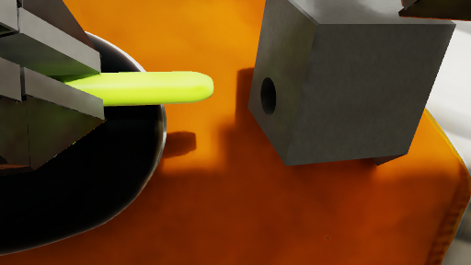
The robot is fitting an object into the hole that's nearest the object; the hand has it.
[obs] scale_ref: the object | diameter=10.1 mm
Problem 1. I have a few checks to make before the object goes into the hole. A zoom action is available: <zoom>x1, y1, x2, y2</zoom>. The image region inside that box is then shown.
<zoom>90, 0, 310, 220</zoom>
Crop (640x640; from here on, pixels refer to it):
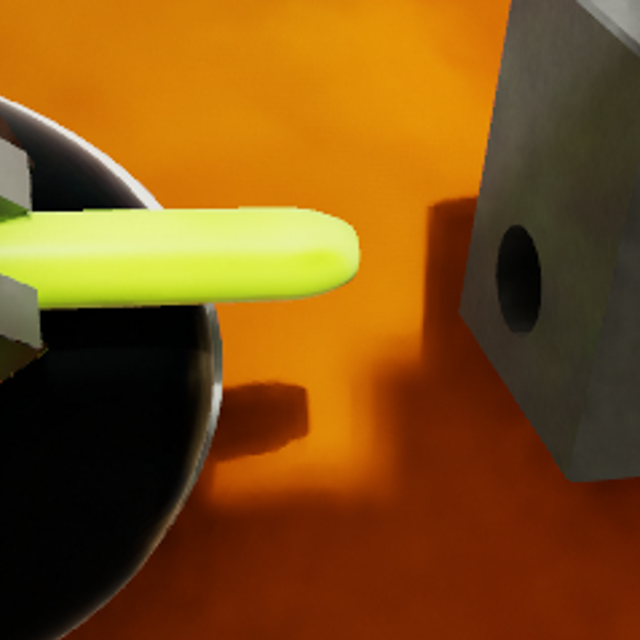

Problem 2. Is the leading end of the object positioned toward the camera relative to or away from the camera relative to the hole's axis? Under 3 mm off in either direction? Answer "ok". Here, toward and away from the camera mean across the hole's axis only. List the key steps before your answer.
Leading end at (352, 253), hole at (518, 281)
Gap along the axis ≈ 17.4 mm
Pushed straight in, it lands at (498, 247)
Its miss has a component of 18.3 px away from the camera
Scale that way ≈ 3.5 px/mm
Offset = 18.3 / 3.5 = 5.2 mm
So: away

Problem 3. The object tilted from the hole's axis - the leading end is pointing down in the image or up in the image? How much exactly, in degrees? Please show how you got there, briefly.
Leading end at (352, 253)
30 mm back along its center line: (73, 258)
If it were straight, that would be at (73, 264)
The difference has a component of 5.5 px up in the image
At about 9.78 px/mm, that's 5.5 / 9.78 = 0.6 mm
Its tail end leans asin(0.6 / 30) = 1° that way, so its leading end points down in the image
So: down, 1°
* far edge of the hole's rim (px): (496, 281)
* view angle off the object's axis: 72°
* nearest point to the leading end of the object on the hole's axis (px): (368, 288)
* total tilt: 2°
